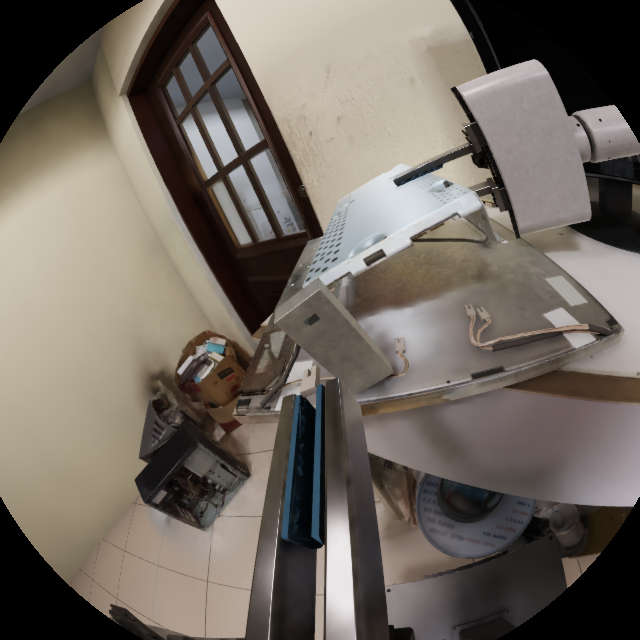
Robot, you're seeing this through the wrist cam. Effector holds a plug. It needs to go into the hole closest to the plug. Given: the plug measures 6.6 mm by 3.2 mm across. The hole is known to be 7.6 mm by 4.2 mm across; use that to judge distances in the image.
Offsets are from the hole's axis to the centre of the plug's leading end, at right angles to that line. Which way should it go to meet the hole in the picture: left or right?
Right

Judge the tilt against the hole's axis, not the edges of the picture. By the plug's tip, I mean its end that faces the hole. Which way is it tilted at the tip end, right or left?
right

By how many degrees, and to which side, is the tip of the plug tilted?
6.2° to the right

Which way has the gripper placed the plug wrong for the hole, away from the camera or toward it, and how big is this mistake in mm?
Away from the camera, 5.3 mm.

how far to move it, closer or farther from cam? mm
closer, 5.3 mm

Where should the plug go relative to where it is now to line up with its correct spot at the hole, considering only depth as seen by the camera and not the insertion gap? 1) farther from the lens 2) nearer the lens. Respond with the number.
2

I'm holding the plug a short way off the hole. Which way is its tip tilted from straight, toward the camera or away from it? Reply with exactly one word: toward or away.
away

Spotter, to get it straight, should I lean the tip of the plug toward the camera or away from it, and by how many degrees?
Toward the camera, 7.0°
